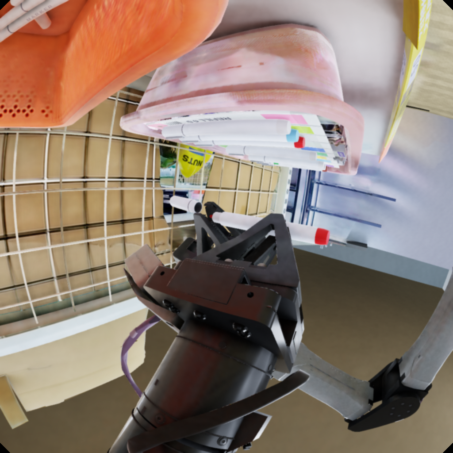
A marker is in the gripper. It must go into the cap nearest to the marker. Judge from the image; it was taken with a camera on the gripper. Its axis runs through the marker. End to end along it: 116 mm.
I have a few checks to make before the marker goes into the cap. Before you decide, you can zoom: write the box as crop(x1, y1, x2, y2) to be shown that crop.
crop(180, 180, 280, 280)
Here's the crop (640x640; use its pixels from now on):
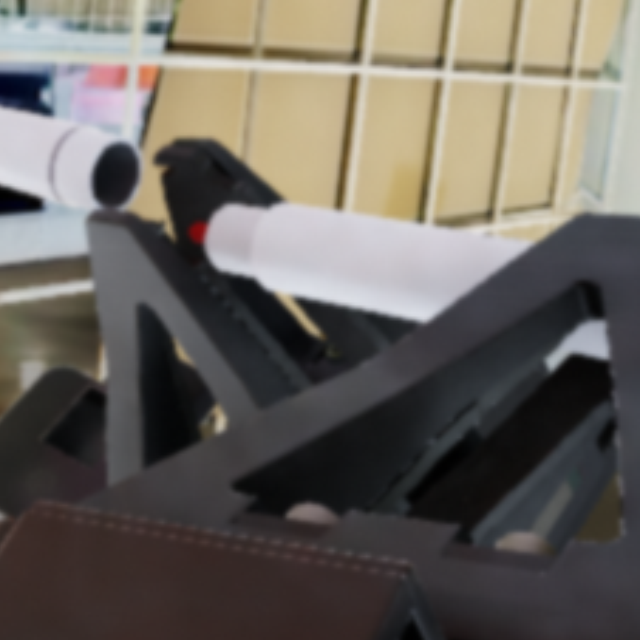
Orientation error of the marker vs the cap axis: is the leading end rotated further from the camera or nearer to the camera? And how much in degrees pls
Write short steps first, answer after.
Leading end at (191, 231)
30 mm back along its center line: (344, 258)
If it were straight, that would be at (347, 277)
The difference has a component of 7.4 px nearer to the camera
At about 3.71 px/mm, that's 7.4 / 3.71 = 2.0 mm
Its tail end leans asin(2.0 / 30) = 4° that way, so its leading end points further from the camera
=> Further, 4°
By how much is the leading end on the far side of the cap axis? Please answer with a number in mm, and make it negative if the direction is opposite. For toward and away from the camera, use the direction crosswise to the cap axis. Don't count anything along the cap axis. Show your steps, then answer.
Leading end at (191, 231), cap at (115, 175)
Gap along the axis ≈ 20.2 mm
Pushed straight in, it lands at (99, 204)
Its miss has a component of 7.4 px nearer to the camera
Scale that way ≈ 4.06 px/mm
Offset = 7.4 / 4.06 = 1.8 mm
=> -1.8
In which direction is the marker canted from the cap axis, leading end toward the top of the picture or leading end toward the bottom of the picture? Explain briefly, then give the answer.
Leading end at (191, 231)
30 mm back along its center line: (344, 258)
If it were straight, that would be at (347, 277)
The difference has a component of 17.4 px toward the top of the picture
At about 6.99 px/mm, that's 17.4 / 6.99 = 2.5 mm
Its tail end leans asin(2.5 / 30) = 5° that way, so its leading end points toward the bottom of the picture
=> Down
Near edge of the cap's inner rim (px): (92, 169)
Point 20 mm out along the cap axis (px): (206, 200)
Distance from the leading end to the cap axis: 5.6 mm
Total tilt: 6°
